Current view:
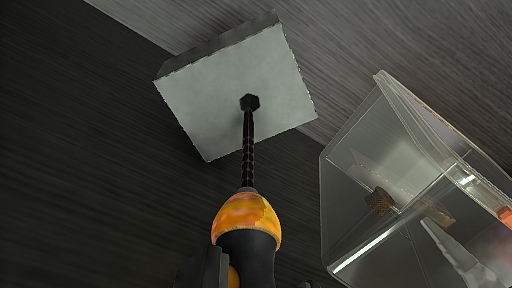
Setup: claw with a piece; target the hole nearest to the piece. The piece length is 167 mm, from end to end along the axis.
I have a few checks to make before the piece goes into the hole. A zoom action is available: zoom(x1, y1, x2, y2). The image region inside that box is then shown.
zoom(200, 70, 300, 170)
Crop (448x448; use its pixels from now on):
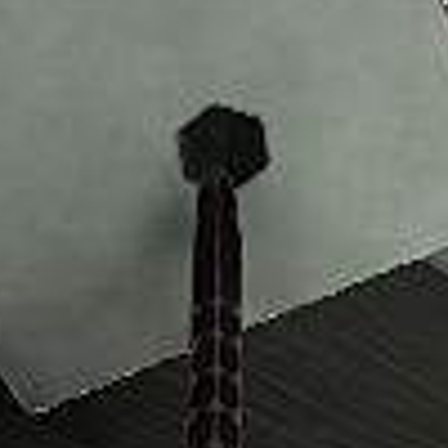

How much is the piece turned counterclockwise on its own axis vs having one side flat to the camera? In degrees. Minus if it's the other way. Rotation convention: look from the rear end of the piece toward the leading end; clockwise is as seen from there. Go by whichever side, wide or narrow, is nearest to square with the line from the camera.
+13.3

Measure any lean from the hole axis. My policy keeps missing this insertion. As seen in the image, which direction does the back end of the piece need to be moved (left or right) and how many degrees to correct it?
Right, 1.7 degrees

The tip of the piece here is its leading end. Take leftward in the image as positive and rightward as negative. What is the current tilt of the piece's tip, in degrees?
-1.7°

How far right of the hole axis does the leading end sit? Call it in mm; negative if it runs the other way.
-1

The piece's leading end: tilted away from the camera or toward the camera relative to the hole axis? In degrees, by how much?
12.8° toward

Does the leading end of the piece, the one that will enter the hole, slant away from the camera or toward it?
toward

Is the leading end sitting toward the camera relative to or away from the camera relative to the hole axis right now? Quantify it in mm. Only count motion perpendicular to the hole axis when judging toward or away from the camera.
2 mm away

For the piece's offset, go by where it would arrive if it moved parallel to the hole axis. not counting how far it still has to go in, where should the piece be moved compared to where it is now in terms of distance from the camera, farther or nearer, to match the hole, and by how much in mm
nearer, 2 mm
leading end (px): (218, 168)
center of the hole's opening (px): (222, 149)
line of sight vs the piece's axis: 38.7°
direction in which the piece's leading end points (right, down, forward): [0.00, -0.70, 0.71]
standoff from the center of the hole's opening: 2 mm
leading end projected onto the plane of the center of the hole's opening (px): (218, 161)
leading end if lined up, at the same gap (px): (223, 156)
